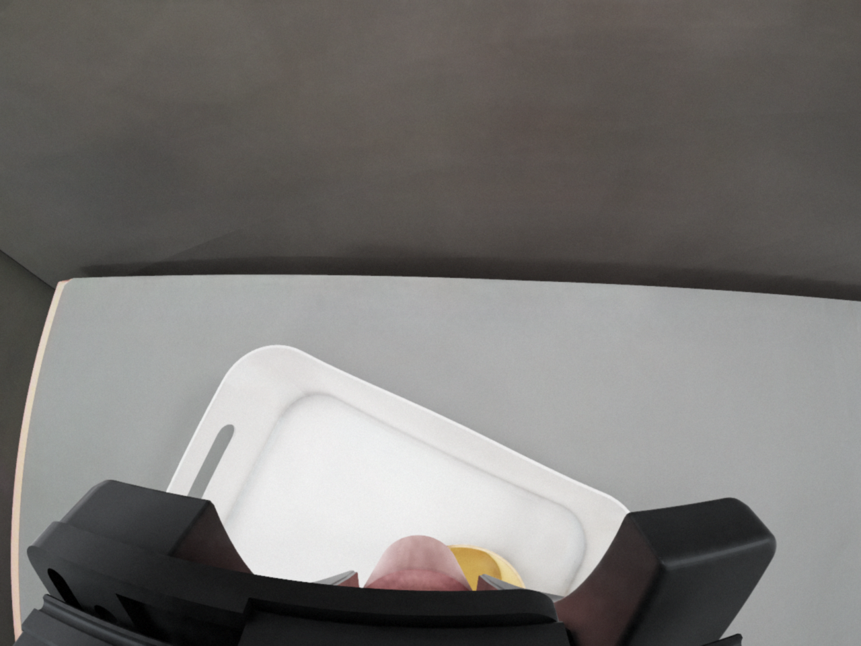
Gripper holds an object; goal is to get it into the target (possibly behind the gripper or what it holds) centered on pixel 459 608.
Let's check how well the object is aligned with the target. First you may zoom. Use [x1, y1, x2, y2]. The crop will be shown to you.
[180, 276, 550, 646]
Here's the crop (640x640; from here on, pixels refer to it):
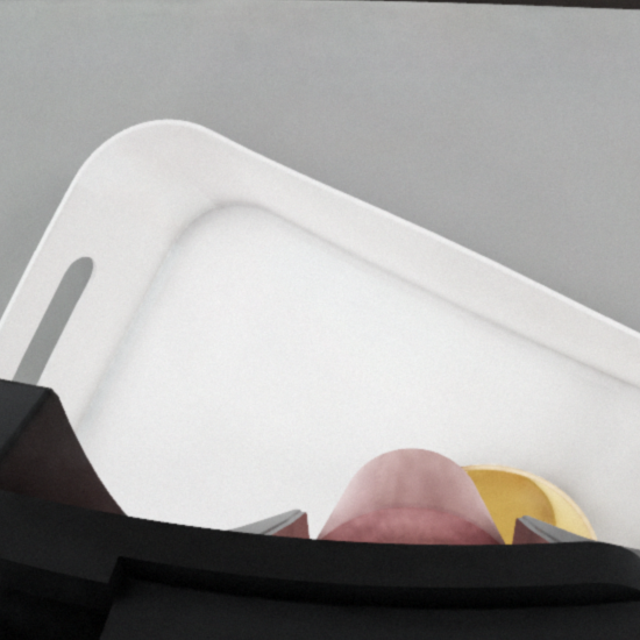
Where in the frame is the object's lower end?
(411, 514)
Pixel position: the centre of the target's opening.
(483, 575)
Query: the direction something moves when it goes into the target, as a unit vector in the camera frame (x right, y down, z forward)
[0.10, 0.36, 0.93]
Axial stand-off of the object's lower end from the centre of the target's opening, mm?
7 mm
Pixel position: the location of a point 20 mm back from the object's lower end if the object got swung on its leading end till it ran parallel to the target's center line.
(402, 527)
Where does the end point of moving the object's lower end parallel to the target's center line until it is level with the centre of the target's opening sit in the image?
(414, 510)
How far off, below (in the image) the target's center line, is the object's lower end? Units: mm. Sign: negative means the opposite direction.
-23
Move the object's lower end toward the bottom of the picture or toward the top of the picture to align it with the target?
down
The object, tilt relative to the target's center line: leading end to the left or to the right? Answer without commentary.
left
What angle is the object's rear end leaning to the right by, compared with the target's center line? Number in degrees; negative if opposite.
7
